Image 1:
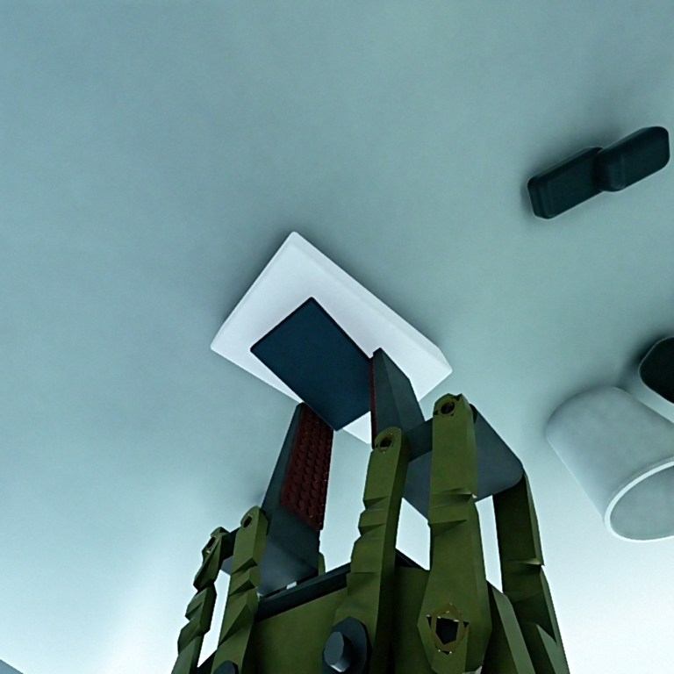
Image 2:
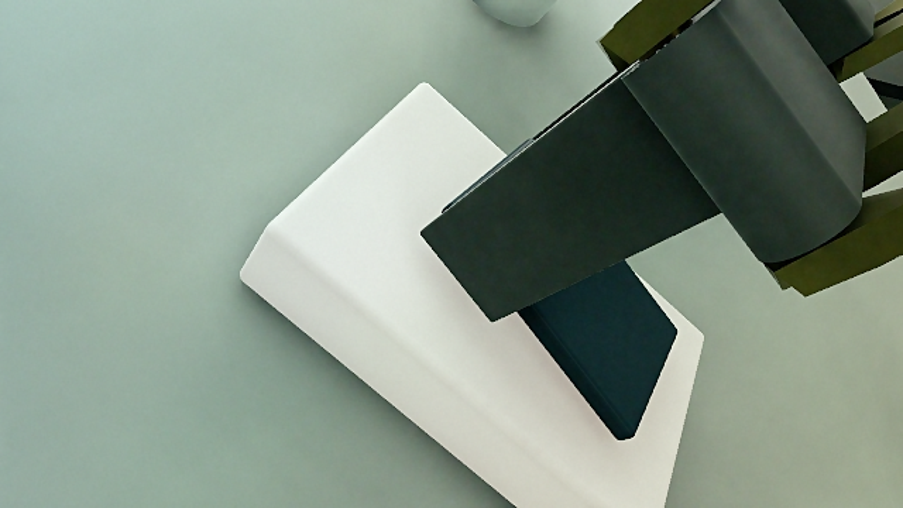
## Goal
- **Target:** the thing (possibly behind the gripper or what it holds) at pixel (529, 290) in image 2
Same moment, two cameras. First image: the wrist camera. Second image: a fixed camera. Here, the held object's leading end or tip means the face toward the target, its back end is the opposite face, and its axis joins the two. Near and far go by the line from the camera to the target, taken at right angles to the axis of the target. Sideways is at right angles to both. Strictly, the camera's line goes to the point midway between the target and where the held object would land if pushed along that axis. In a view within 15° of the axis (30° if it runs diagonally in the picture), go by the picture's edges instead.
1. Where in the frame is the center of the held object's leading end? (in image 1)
x=325, y=367

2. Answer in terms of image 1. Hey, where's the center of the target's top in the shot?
x=335, y=360

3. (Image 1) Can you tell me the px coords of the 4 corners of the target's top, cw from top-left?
x=289, y=240, x=454, y=371, x=368, y=445, x=208, y=349

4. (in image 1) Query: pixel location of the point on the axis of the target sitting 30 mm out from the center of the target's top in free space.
x=338, y=398

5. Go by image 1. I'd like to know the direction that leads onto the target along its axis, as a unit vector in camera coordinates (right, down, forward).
[-0.04, -0.47, 0.88]

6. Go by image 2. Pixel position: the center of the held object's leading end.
x=563, y=282

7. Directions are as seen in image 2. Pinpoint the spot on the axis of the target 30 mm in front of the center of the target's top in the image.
x=618, y=231

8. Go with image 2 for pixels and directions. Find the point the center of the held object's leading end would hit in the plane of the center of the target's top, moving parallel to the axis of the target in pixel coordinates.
x=546, y=294

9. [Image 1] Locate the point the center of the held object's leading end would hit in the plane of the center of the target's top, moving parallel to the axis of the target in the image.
x=325, y=360

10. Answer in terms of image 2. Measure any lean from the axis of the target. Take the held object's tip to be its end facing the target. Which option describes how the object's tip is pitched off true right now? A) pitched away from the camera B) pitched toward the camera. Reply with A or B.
B

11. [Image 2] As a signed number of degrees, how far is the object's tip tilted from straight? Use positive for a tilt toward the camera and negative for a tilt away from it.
+6°

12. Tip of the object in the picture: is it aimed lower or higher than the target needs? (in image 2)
higher

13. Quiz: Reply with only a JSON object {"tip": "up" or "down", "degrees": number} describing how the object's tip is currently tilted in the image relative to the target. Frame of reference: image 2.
{"tip": "up", "degrees": 5}

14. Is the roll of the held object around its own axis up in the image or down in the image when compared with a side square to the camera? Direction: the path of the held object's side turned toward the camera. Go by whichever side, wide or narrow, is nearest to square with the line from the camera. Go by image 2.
down

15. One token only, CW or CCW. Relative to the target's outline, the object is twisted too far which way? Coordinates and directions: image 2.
CW

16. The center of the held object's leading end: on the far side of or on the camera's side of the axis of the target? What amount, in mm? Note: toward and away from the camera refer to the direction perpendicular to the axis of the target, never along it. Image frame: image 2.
4.2 mm to the far side

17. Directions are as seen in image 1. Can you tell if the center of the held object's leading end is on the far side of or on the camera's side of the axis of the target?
camera's side

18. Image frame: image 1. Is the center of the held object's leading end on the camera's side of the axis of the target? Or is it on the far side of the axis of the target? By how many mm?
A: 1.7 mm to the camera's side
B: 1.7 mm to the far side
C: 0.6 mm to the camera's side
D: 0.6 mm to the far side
C

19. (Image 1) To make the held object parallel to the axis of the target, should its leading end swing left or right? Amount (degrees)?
7° left

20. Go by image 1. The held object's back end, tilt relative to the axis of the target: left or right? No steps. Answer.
left
